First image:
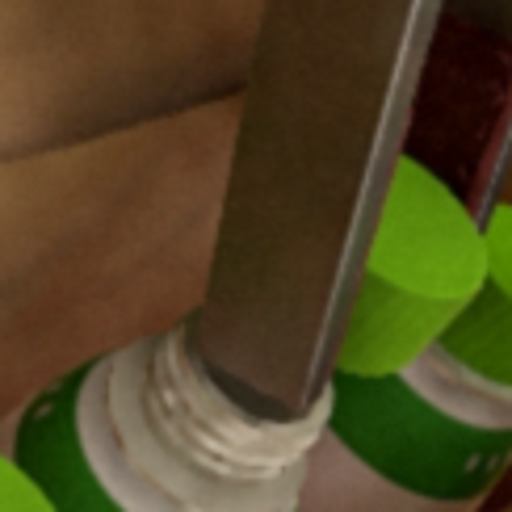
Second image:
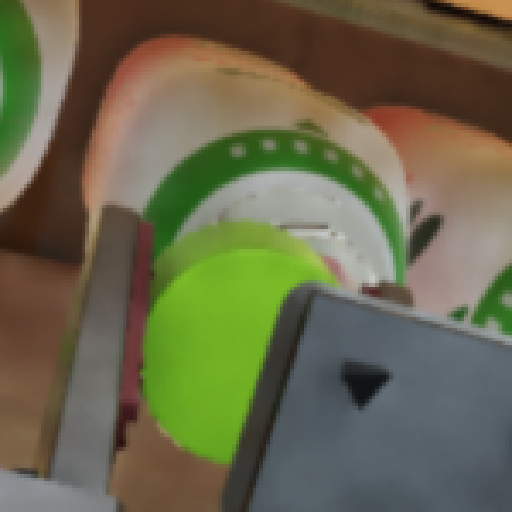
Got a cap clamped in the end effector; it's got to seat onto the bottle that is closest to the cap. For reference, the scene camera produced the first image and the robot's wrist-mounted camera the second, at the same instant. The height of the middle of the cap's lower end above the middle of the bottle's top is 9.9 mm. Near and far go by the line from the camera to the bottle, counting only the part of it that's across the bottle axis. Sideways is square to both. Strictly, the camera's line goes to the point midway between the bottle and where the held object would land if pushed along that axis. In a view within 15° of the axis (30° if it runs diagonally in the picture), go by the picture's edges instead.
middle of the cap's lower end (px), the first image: (328, 288)
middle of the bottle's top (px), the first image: (259, 364)
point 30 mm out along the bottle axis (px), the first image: (381, 223)
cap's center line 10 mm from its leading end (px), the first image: (368, 242)
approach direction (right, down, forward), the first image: [-0.39, 0.57, 0.72]
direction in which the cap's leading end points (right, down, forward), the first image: [-0.39, 0.58, 0.72]
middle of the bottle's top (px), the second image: (300, 317)
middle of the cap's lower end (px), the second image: (237, 326)
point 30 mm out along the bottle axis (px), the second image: (336, 376)
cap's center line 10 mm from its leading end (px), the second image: (244, 345)
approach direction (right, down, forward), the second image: [-0.14, -0.10, 0.99]
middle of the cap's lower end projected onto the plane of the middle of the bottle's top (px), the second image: (229, 309)
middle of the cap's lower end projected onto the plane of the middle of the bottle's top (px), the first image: (291, 330)
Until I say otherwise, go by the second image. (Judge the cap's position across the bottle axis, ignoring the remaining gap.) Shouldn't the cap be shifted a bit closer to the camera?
No
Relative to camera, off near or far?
Near
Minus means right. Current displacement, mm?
9.0 mm
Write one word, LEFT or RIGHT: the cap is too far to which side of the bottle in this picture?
LEFT
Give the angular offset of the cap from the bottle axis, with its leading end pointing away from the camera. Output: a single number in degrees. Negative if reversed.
0.2
